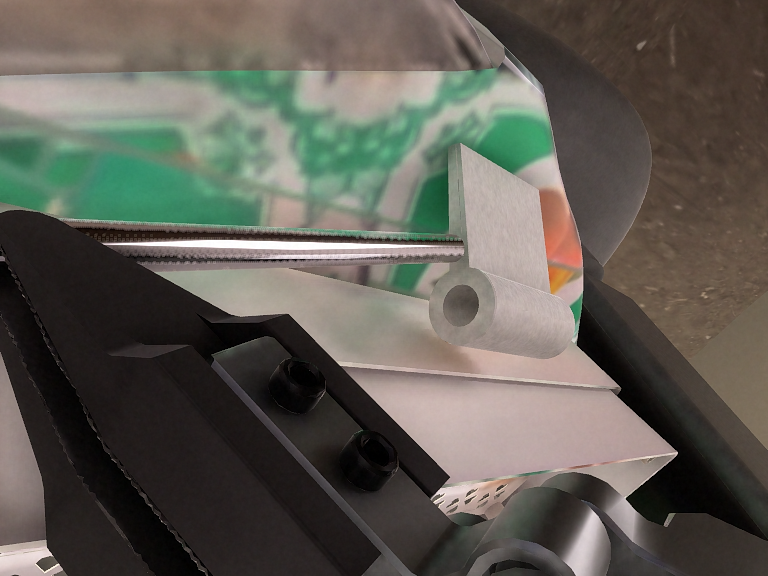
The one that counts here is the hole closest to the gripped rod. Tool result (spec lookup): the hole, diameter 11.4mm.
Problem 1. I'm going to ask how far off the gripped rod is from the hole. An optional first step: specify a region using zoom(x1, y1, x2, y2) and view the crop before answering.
zoom(330, 150, 600, 420)
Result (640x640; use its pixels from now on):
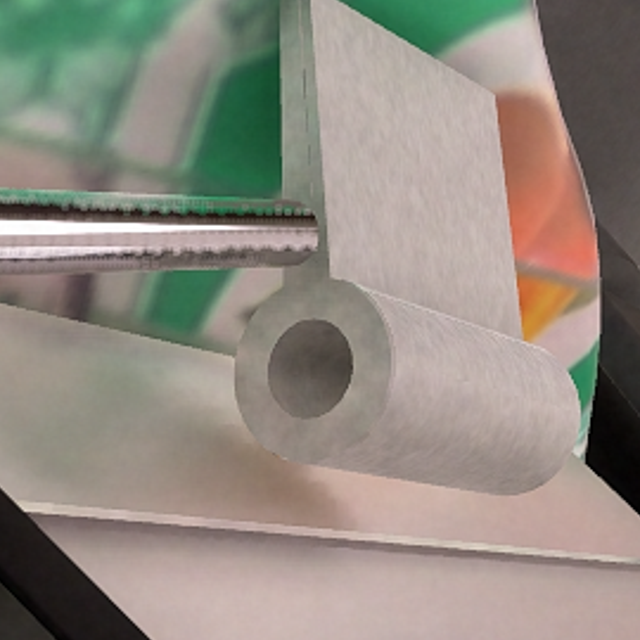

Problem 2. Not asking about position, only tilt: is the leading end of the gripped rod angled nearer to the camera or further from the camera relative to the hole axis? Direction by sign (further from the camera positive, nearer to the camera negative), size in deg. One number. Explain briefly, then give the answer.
If it were straight, the gripped rod would be seen about 37° from end-on
It's seen about 29° from end-on
Its tail end leans 37 - 29 = 8° nearer to the camera, so its leading end points further from the camera
Answer: 8

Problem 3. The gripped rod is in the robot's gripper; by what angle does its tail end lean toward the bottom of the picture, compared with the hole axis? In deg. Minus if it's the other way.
10

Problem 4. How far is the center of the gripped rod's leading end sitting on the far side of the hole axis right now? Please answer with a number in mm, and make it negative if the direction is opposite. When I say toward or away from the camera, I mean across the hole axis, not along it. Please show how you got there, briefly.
Leading end at (289, 233), hole at (309, 368)
Gap along the axis ≈ 3.6 mm
Pushed straight in, it lands at (306, 239)
Its miss has a component of 41.2 px further from the camera
Scale that way ≈ 7.22 px/mm
Offset = 41.2 / 7.22 = 5.7 mm
Answer: 5.7

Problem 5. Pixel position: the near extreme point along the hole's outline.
(350, 382)

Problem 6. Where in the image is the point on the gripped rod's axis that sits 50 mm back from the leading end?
(3, 232)

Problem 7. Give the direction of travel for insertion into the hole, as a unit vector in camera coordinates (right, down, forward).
[0.64, 0.16, 0.75]

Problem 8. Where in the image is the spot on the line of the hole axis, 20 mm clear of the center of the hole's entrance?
(202, 341)

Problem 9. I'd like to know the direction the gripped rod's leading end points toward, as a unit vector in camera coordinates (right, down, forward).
[0.58, -0.05, 0.81]
